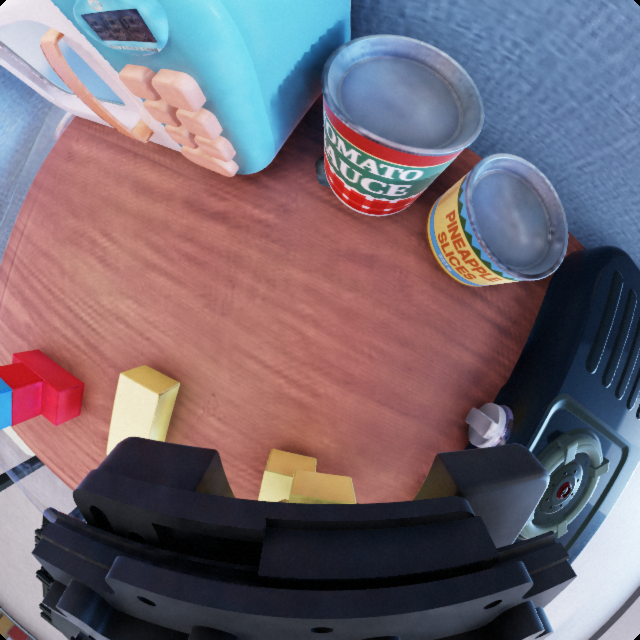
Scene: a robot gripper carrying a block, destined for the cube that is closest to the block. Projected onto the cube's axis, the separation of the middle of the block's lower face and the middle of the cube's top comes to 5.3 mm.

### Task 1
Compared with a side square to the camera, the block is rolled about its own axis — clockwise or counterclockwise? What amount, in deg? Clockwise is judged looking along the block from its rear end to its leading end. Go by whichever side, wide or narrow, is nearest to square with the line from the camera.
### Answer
clockwise, 9.4°
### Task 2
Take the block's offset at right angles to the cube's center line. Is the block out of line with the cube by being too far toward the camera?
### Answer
Yes
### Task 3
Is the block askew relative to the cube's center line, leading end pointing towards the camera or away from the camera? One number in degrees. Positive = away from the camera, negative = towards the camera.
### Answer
+5.7
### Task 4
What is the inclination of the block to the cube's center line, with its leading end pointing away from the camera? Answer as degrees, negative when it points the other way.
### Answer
+5.7
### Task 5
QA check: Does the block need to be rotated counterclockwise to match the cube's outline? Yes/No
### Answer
No
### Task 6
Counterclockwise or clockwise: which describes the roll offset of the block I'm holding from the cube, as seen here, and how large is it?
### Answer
Counterclockwise, 3.7°.
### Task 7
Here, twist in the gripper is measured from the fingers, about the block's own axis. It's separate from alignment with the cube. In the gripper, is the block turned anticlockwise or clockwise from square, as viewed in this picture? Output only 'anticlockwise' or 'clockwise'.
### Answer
clockwise
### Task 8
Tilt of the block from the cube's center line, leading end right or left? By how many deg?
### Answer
right, 0.9°
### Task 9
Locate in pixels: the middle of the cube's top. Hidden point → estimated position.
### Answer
(285, 497)
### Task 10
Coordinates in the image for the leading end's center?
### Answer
(318, 495)
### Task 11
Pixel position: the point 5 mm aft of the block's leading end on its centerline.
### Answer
(318, 499)
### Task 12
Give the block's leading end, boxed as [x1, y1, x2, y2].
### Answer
[286, 468, 351, 519]
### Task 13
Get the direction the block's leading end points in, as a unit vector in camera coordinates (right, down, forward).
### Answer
[0.00, 0.06, 1.00]
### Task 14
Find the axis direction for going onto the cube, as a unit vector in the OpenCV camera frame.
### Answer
[-0.01, -0.04, 1.00]
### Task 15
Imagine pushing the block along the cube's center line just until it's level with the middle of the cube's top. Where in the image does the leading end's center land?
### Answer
(318, 490)
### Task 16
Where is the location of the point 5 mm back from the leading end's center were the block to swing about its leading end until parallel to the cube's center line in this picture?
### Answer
(318, 500)
